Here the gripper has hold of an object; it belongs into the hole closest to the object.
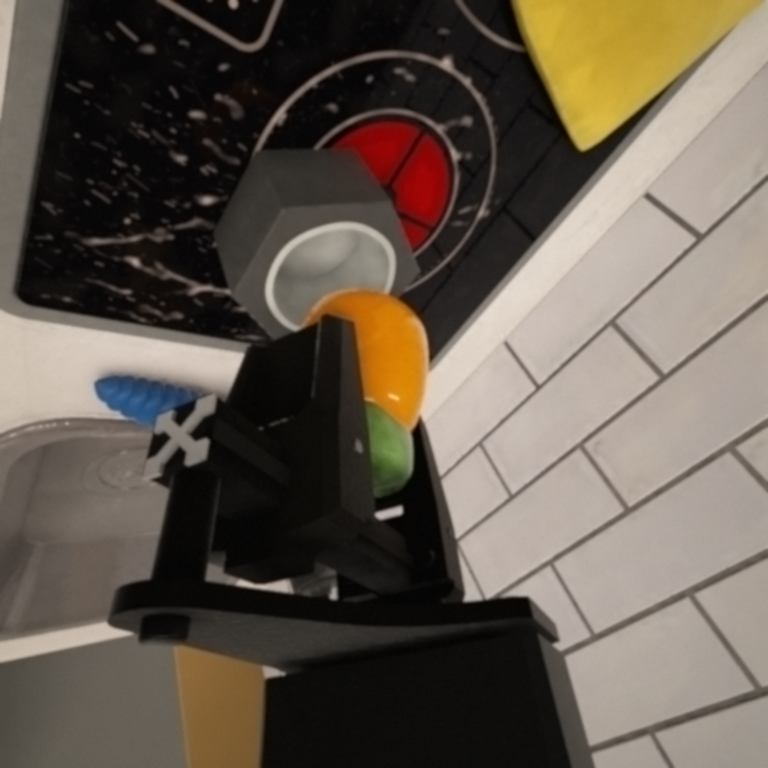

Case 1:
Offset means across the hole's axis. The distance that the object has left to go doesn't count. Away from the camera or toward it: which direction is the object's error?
Toward the camera.

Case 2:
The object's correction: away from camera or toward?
Away from the camera.

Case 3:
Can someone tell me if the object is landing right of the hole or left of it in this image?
It's landing right of it.

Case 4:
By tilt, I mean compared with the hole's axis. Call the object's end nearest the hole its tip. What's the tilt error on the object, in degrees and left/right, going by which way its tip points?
28.5° right
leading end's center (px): (366, 321)
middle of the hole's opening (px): (333, 283)
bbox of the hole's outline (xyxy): [272, 228, 389, 329]
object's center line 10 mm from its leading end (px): (361, 349)
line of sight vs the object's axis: 51.6 degrees
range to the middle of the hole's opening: 15.6 cm
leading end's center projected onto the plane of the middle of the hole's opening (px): (341, 273)
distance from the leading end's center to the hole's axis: 4 mm
